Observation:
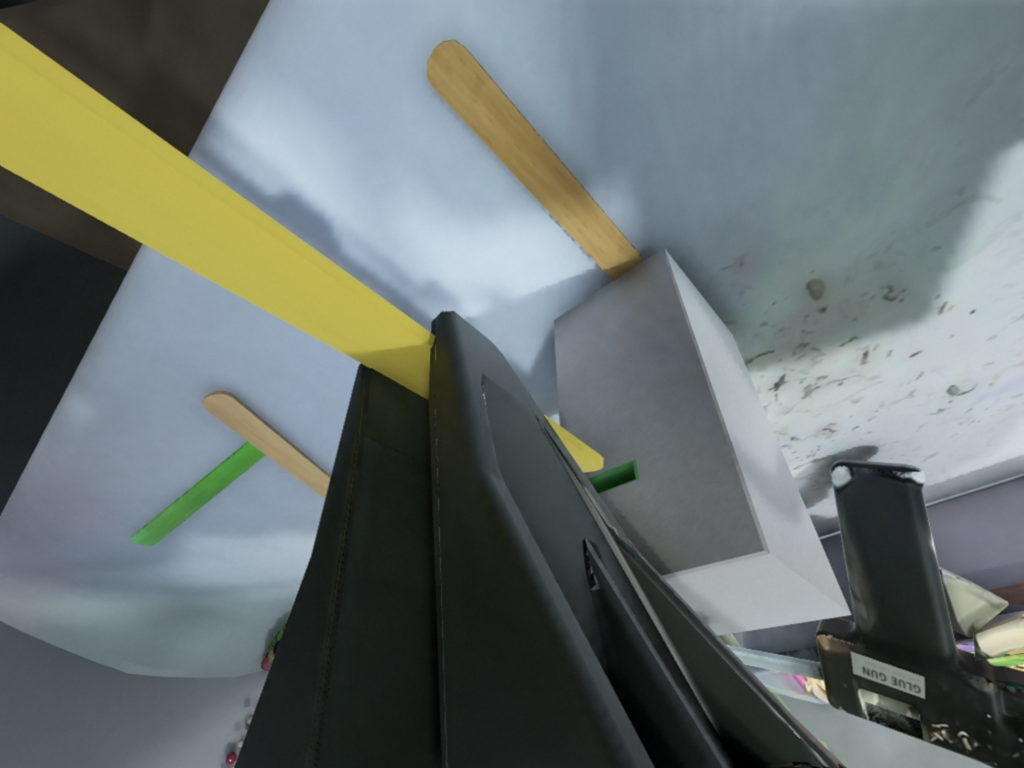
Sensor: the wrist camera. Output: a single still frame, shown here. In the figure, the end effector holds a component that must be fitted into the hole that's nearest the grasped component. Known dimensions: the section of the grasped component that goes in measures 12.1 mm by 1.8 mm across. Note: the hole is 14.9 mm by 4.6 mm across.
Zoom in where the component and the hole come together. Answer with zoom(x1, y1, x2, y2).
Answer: zoom(560, 440, 670, 550)
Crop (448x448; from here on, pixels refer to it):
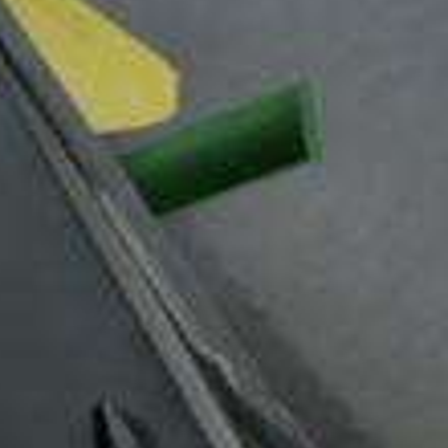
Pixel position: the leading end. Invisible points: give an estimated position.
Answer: [109, 114]
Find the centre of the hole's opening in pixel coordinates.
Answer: [190, 166]
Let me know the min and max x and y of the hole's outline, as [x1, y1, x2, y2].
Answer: [82, 86, 309, 243]
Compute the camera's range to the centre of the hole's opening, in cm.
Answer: 11.2 cm
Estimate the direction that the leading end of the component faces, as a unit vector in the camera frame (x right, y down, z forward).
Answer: [0.58, 0.42, 0.70]
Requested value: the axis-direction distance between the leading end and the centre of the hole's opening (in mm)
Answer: 8
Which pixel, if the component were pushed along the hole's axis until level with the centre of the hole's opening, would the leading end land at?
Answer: [188, 166]
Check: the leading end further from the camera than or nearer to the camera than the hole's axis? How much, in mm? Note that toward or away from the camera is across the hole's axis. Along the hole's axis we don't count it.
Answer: 0 mm
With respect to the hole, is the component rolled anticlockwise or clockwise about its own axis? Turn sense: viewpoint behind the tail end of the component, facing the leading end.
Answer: Clockwise
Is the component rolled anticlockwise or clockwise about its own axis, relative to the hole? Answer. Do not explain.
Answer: Clockwise
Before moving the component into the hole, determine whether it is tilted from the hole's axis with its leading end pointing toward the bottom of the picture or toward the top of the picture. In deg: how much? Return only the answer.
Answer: 1° up
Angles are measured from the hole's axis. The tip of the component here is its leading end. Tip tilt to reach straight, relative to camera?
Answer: 12° toward the camera.
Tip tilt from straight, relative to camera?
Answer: 12° away from the camera.
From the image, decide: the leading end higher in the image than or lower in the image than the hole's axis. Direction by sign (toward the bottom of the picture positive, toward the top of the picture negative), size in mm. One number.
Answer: 0
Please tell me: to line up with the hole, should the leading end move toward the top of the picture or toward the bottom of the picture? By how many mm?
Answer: 0 mm
